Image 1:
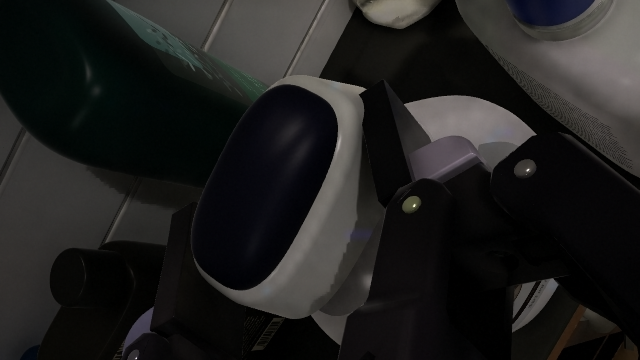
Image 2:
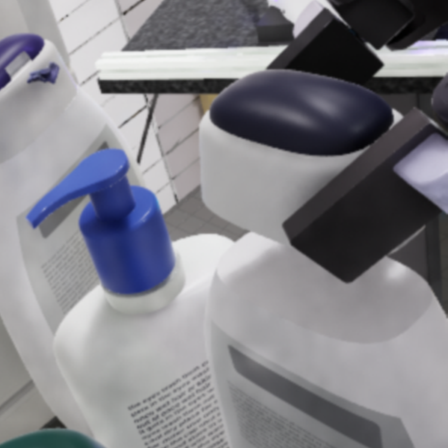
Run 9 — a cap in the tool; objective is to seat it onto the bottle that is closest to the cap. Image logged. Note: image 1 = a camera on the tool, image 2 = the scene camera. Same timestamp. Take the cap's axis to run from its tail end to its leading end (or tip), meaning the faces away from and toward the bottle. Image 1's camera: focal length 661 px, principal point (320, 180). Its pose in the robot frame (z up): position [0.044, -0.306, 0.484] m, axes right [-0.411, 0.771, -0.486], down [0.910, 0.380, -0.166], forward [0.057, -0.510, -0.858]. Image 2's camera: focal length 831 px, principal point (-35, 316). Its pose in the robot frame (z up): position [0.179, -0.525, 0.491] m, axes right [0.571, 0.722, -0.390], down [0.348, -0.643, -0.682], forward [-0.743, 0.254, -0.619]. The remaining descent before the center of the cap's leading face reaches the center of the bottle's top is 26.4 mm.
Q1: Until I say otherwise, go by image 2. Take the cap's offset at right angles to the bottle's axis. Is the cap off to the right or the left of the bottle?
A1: It's off to the right.
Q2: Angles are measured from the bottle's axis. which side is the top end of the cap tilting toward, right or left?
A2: right
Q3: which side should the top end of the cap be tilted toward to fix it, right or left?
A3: left
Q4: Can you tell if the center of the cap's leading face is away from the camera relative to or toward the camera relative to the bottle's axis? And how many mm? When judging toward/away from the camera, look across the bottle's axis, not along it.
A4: Away, 2 mm
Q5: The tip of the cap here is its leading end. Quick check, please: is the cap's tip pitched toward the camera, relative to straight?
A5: Yes
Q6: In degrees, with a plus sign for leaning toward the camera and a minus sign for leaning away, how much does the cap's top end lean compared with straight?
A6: -2°
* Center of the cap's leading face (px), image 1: (319, 201)
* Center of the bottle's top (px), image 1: (359, 212)
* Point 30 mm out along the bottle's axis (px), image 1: (305, 197)
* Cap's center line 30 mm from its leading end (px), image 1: (253, 184)
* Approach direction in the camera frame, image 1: [0.49, 0.17, 0.86]
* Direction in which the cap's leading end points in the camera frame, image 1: [0.45, 0.14, 0.88]
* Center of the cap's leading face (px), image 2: (306, 201)
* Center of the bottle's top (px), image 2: (315, 279)
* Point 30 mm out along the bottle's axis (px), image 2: (300, 196)
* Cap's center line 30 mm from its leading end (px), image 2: (293, 101)
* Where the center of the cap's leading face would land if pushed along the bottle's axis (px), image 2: (319, 274)
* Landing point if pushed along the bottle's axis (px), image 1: (365, 214)
